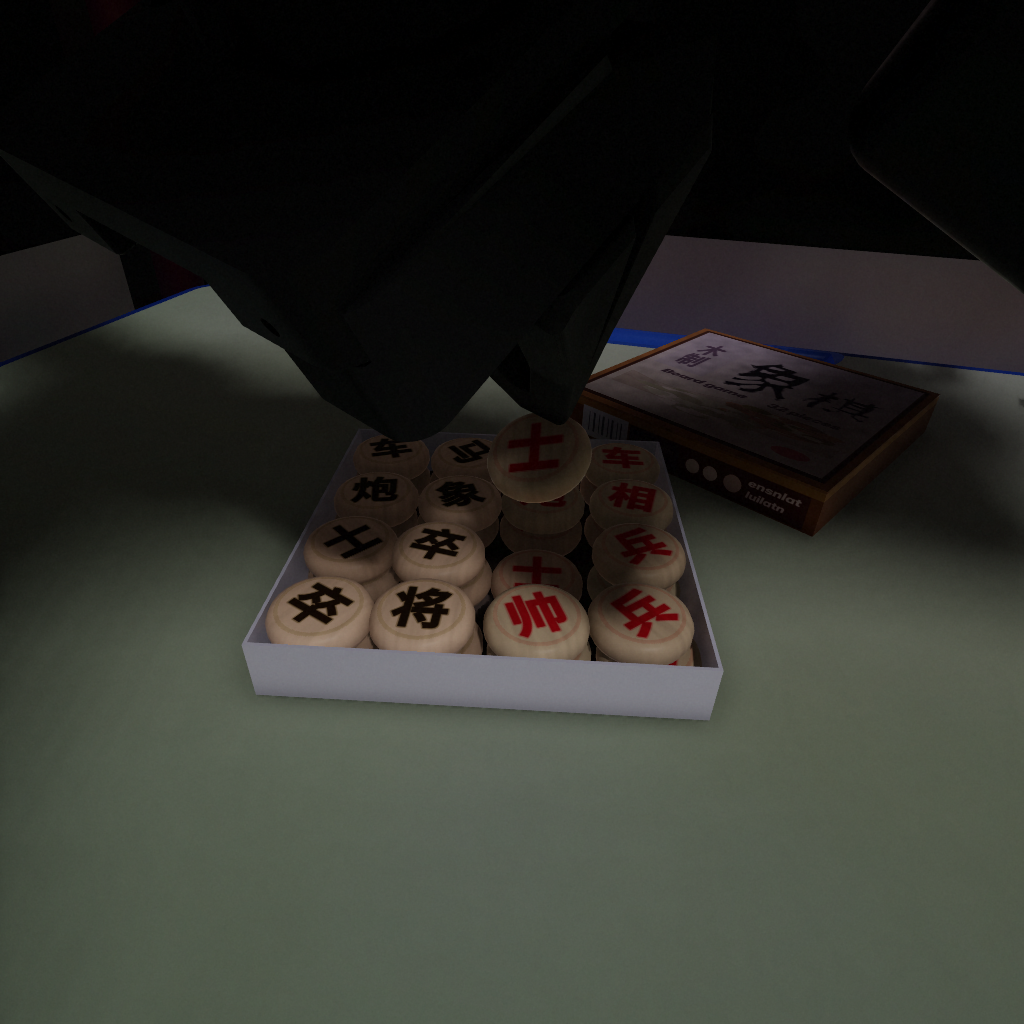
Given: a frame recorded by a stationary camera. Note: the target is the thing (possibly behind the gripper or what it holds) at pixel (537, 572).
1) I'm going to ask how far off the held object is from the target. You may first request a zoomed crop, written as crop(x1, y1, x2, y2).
crop(370, 430, 670, 730)
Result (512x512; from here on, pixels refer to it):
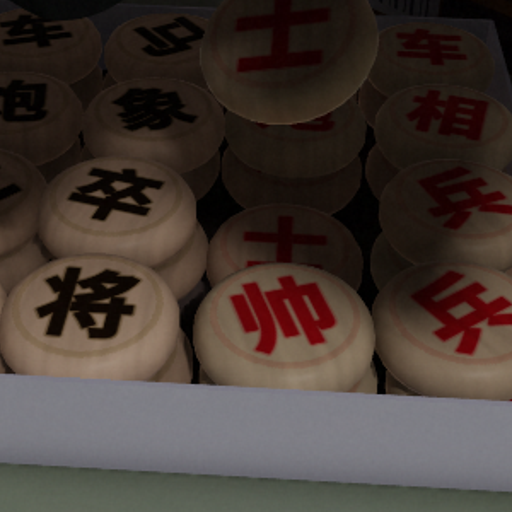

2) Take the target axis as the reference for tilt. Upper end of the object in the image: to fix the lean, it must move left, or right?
right

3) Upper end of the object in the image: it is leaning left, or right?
left

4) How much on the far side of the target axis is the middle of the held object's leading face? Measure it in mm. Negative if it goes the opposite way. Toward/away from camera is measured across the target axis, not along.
0.2

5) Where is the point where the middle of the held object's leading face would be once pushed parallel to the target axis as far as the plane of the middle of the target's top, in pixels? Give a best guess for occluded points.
(284, 243)

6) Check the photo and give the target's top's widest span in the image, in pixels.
148

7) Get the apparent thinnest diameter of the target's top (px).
93

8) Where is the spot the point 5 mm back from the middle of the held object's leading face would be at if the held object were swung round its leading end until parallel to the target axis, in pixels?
(295, 32)

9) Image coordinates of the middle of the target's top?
(285, 244)

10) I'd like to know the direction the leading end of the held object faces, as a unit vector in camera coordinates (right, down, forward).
[0.26, 0.56, 0.79]

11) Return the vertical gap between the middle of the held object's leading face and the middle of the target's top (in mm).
35.3

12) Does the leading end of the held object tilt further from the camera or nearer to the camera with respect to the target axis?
further

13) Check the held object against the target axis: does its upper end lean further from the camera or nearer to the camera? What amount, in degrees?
22 degrees nearer

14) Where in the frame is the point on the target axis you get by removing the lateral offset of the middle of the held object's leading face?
(295, 62)

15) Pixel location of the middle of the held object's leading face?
(294, 61)

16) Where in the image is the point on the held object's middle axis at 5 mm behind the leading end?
(286, 40)
